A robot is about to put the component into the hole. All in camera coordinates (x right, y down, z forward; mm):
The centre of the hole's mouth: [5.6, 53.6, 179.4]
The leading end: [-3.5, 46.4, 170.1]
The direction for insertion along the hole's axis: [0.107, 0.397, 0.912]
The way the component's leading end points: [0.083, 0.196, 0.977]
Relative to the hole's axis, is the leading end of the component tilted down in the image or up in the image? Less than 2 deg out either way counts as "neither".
Up

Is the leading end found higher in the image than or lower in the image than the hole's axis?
Higher

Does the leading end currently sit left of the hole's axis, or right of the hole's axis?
Left

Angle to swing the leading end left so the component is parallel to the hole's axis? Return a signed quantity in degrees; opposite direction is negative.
-1
